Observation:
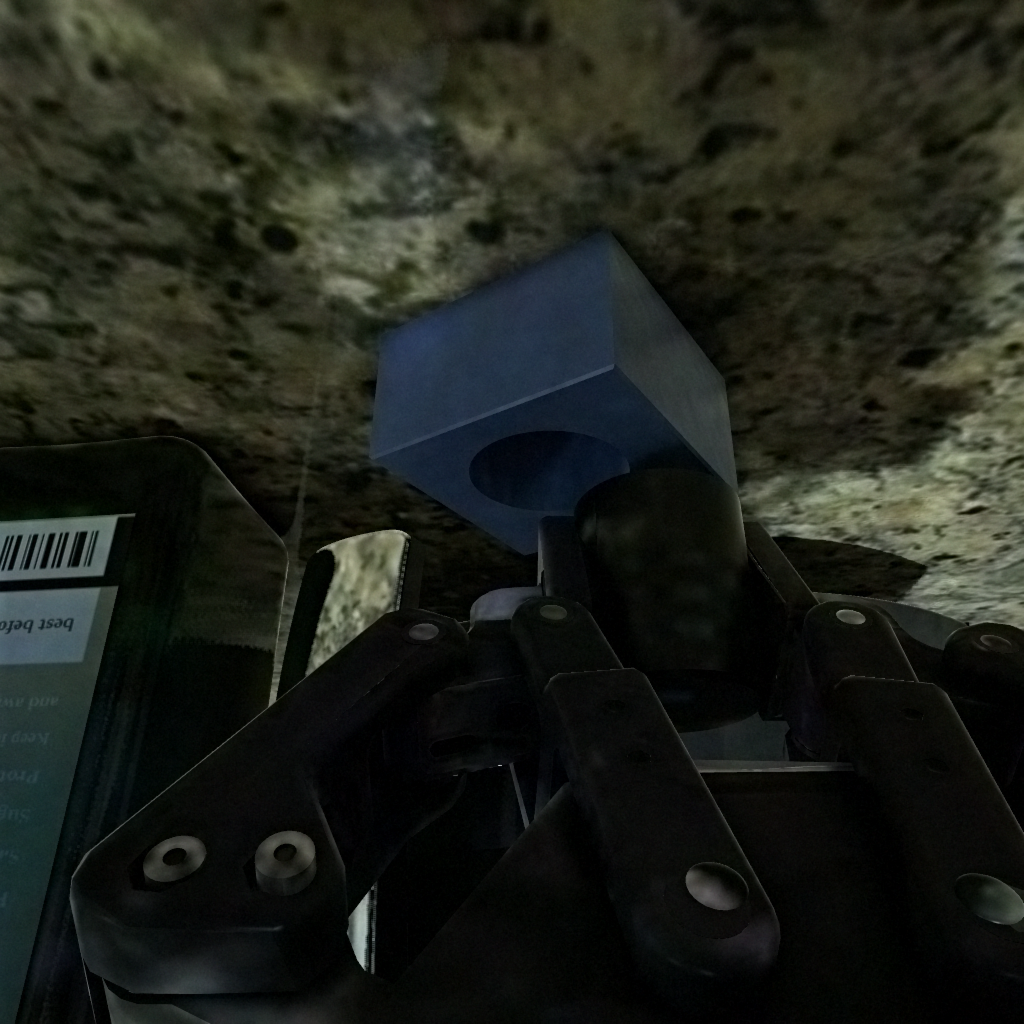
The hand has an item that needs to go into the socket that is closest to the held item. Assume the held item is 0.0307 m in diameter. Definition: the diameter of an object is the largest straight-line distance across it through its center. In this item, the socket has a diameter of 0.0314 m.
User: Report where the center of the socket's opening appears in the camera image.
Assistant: (548, 474)
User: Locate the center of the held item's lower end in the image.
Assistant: (655, 513)
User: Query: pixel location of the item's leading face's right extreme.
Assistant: (739, 509)
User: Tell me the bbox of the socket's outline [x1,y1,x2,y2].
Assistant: [468, 430, 629, 511]
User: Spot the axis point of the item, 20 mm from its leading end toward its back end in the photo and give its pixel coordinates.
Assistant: (664, 611)
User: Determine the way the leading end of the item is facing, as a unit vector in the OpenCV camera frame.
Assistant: [0.01, -0.86, 0.51]
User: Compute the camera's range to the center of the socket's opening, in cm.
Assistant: 17.0 cm
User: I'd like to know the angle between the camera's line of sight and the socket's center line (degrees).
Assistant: 60
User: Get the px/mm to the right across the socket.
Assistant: 5.1
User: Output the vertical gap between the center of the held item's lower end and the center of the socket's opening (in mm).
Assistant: 10
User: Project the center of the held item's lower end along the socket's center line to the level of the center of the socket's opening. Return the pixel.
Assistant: (652, 467)
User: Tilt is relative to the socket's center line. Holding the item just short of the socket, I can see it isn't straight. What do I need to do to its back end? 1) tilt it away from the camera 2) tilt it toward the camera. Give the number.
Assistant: 1
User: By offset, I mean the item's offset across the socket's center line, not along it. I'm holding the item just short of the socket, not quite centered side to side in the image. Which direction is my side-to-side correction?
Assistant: Leftward.
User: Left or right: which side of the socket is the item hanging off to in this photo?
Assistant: right
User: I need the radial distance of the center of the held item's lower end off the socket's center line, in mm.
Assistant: 20
